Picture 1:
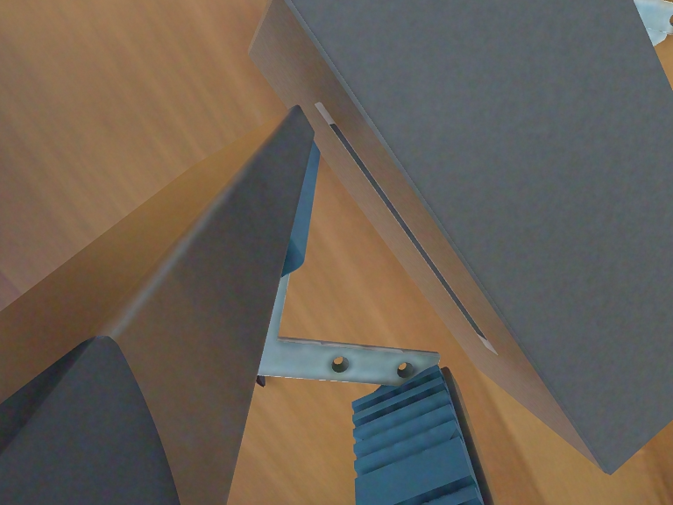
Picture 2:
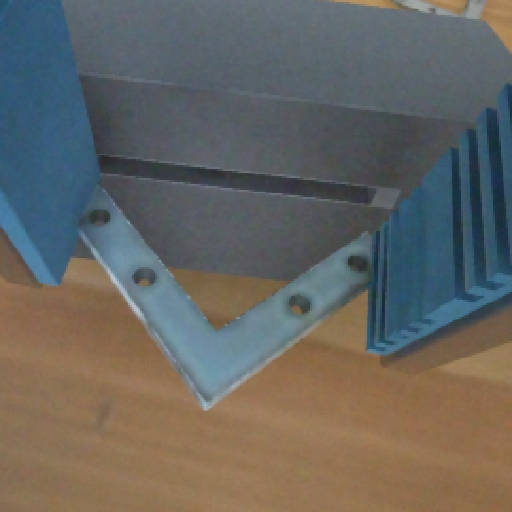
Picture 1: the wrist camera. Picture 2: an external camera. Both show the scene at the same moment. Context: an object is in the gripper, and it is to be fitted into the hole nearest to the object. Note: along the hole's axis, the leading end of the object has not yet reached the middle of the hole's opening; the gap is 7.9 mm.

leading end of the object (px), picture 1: (381, 264)
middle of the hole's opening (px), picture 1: (413, 240)
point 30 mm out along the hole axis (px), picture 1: (292, 340)
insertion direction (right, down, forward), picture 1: [0.77, -0.63, 0.07]
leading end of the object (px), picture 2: (232, 210)
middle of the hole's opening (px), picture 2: (235, 180)
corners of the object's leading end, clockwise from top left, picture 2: (92, 180), (373, 231), (369, 238), (92, 188)
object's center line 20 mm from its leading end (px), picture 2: (219, 307)
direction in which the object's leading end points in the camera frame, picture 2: [0.11, -0.71, 0.70]
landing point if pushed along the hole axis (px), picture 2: (234, 180)
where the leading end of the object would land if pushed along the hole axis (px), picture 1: (412, 238)
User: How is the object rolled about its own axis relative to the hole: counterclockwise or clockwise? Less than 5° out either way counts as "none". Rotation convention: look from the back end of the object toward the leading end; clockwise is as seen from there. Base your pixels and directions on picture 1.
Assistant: none
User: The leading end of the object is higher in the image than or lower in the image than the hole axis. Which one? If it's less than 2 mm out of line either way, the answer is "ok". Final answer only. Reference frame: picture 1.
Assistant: ok
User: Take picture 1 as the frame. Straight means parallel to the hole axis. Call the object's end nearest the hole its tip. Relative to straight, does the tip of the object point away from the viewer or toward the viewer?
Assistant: toward
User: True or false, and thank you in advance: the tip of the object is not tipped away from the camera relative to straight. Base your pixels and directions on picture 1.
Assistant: True
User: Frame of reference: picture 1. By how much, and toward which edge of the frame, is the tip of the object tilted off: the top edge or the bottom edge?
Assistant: 4° toward the bottom edge
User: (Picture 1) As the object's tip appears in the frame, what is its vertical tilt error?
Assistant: Tip tilted down
